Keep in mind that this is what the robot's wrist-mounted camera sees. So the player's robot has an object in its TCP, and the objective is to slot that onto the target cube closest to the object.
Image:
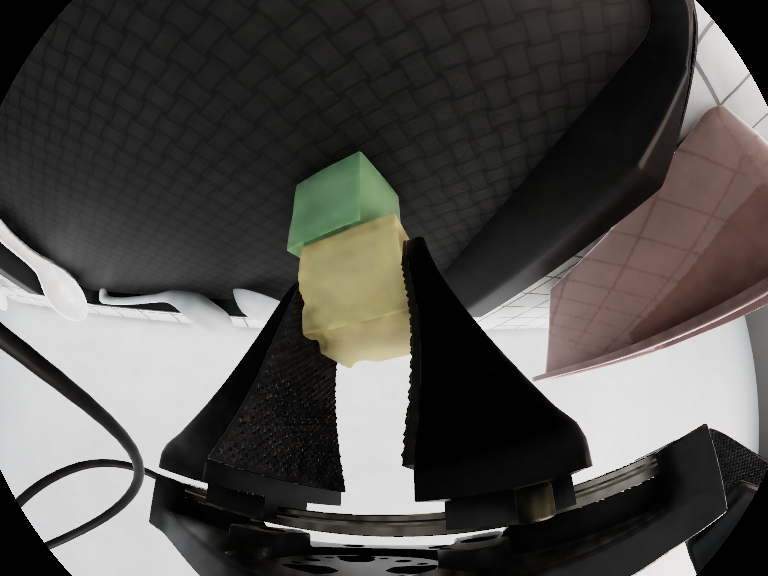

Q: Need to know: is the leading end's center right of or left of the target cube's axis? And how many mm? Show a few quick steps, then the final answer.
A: Leading end at [366, 256], target cube at [346, 256]
Gap along the axis ≈ 4.0 mm
Pushed straight on, it lands at [366, 247]
Its miss has a component of 19.4 px right
Scale that way ≈ 2.61 px/mm
Offset = 19.4 / 2.61 = 7.4 mm
Answer: Right, 7.4 mm
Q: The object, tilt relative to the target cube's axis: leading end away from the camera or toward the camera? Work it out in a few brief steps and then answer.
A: Leading end at [366, 256]
30 mm back along its center line: [372, 331]
If it were straight, that would be at [369, 337]
The difference has a component of 4.0 px toward the camera
At about 0.74 px/mm, that's 4.0 / 0.74 = 5.4 mm
Its rear end leans asin(5.4 / 30) = 10° that way, so its leading end points away from the camera
Answer: Away
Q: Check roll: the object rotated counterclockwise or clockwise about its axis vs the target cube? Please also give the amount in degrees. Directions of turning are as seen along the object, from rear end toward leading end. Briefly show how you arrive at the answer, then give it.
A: Across its leading end, its midline runs from [325, 270] to [411, 241]
Matched to the target cube, that would run from [328, 273] to [409, 237]
So it's rolled about 7° clockwise
Answer: Clockwise, 7°
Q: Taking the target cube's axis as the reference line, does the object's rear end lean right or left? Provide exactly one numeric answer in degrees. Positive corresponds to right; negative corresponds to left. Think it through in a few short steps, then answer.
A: Leading end at [366, 256]
30 mm back along its center line: [372, 331]
If it were straight, that would be at [369, 337]
The difference has a component of 2.4 px right
At about 3.12 px/mm, that's 2.4 / 3.12 = 0.8 mm
Its rear end leans asin(0.8 / 30) = 2° that way, so its leading end points left
Answer: 2
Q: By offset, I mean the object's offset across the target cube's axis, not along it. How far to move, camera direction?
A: 6.8 mm away from the camera.
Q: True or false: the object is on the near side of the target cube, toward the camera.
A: True
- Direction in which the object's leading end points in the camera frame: [-0.09, -0.84, 0.54]
